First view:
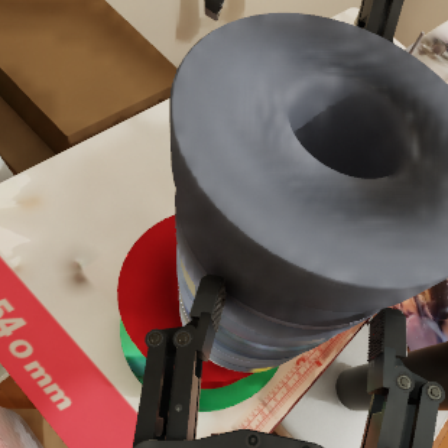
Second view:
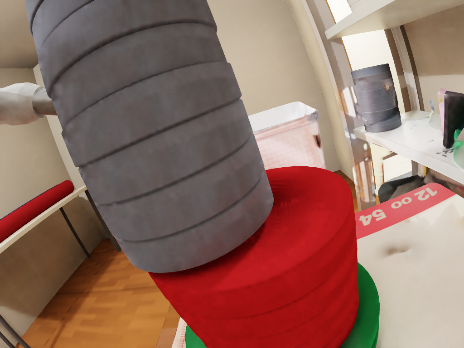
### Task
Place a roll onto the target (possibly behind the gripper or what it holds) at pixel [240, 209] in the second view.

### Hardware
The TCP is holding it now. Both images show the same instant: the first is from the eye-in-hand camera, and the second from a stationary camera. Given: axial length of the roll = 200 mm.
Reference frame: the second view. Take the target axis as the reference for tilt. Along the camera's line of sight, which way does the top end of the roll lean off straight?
Toward the camera
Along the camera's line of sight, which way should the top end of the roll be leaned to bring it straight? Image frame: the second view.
Away from the camera
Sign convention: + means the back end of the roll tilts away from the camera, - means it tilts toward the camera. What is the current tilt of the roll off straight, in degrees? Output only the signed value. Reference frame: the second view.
-2
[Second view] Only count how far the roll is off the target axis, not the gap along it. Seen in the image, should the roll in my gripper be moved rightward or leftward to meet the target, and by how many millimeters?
Rightward, 34.8 mm
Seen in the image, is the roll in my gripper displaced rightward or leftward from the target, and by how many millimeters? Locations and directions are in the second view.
Leftward, 34.8 mm
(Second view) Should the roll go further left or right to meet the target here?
right
